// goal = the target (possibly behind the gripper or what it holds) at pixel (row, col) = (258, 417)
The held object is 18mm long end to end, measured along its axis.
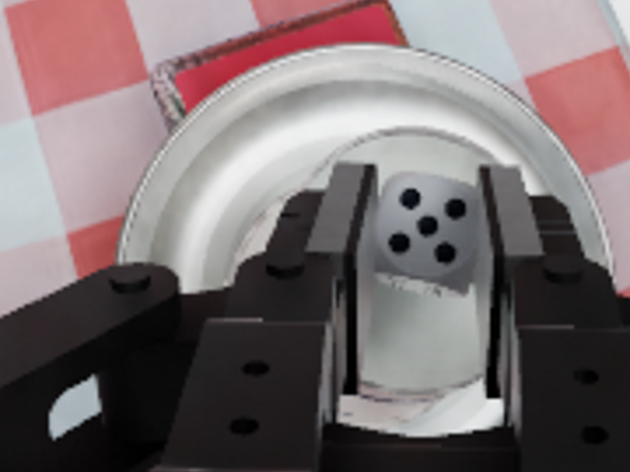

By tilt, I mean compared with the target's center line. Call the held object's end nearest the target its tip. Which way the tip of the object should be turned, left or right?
It should be turned to the left.
